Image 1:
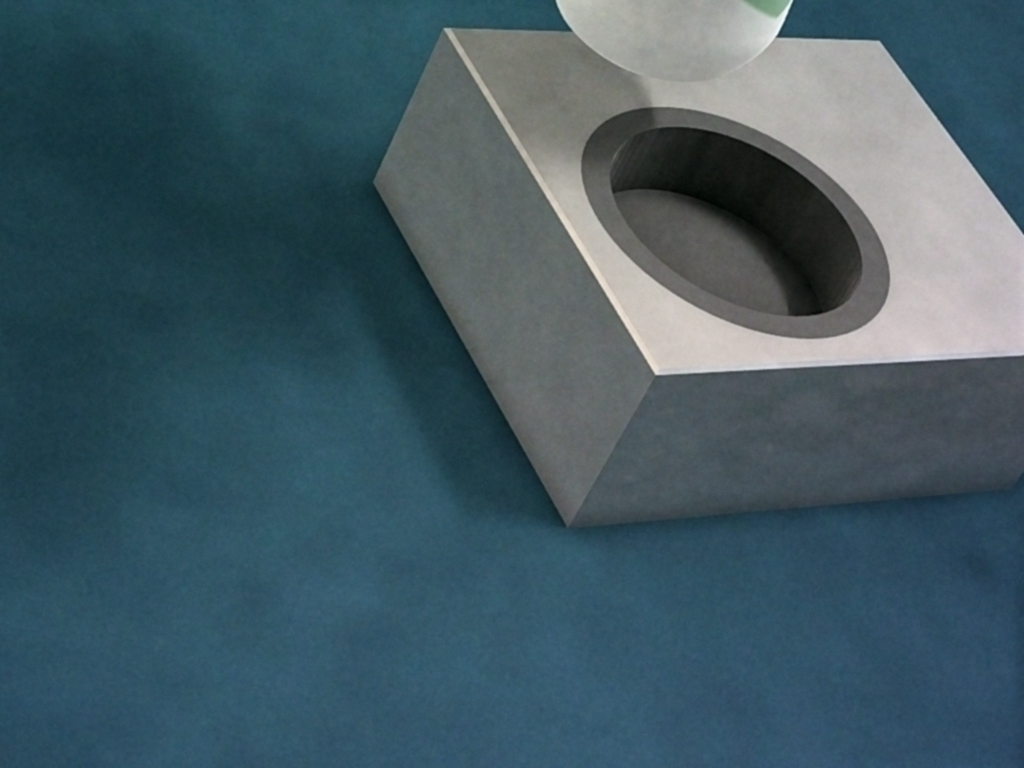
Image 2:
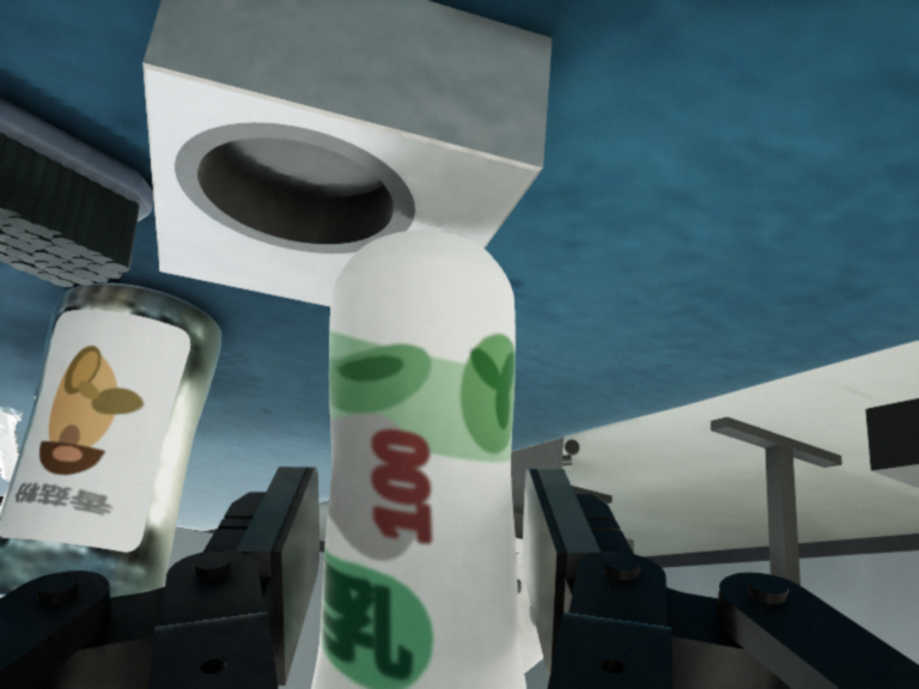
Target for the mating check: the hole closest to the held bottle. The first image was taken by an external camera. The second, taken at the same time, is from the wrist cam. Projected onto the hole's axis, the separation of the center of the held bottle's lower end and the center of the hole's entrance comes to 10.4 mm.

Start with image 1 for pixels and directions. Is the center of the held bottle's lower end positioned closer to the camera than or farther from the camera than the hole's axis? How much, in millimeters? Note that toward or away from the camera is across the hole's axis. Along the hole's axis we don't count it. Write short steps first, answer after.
Image 1: leading end at [640, 45], hole at [737, 218]
Image 2: leading end at [423, 251], hole at [297, 196]
Let g be the gap along the axis, d the offset away from image 1's camera, and s the offset to the right in image 1
s ≈ -24.8 mm
In image 1 it looks 15.2 mm out along the axis: 0.84 g + 0.54 d + 0.02 s = 15.2
In image 2 it looks 26.6 mm across the axis (right is positive): 0.69 d - 0.72 s = 26.6
Solving: g = 10.5 mm, d = 12.7 mm
Final answer: farther, 12.7 mm

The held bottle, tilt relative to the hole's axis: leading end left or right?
right

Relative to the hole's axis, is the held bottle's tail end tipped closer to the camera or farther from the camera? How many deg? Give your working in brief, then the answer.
If it were straight, the held bottle would be seen about 59° from end-on
It's seen about 63° from end-on
Its tail end leans 63 - 59 = 4° farther from the camera, so its leading end points closer to the camera
Final answer: farther, 4°
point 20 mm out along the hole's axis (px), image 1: [796, 116]
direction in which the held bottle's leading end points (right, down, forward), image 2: [-0.01, -0.93, 0.36]
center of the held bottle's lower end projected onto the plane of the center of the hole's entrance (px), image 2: [429, 206]
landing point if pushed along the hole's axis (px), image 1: [612, 99]

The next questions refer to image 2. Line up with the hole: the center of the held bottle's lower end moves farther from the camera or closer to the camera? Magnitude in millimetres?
farther, 5.7 mm

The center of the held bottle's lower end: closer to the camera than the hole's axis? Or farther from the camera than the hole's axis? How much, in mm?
closer, 5.7 mm

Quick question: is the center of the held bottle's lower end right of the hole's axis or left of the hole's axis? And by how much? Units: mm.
right, 27.2 mm

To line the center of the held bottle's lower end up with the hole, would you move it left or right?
left
